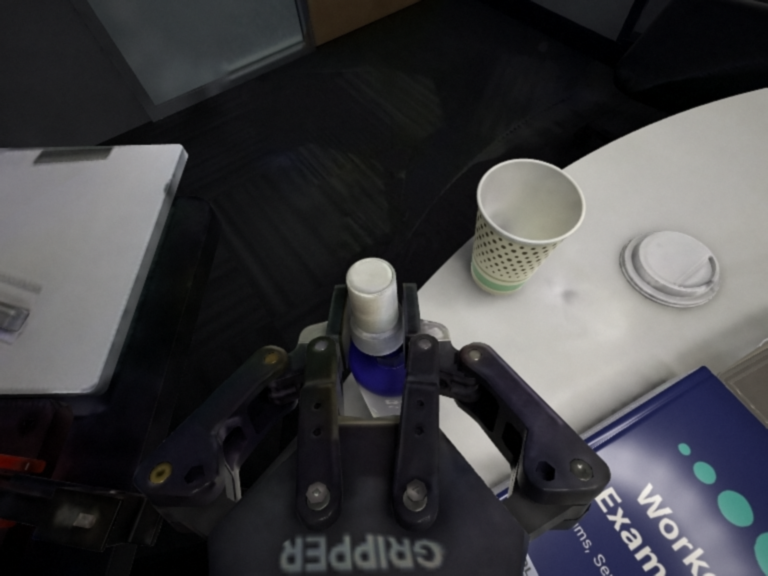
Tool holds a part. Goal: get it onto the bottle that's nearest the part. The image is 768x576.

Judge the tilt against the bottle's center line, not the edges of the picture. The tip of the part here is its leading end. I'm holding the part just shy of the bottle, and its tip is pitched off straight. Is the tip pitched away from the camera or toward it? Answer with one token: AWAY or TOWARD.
TOWARD
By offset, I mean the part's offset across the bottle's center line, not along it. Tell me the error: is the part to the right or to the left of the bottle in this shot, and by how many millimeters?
To the left, 5.0 millimeters
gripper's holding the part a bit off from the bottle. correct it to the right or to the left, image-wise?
to the right
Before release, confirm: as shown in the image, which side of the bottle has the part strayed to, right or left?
Left
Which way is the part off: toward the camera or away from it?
Away from the camera, 2.4 mm.
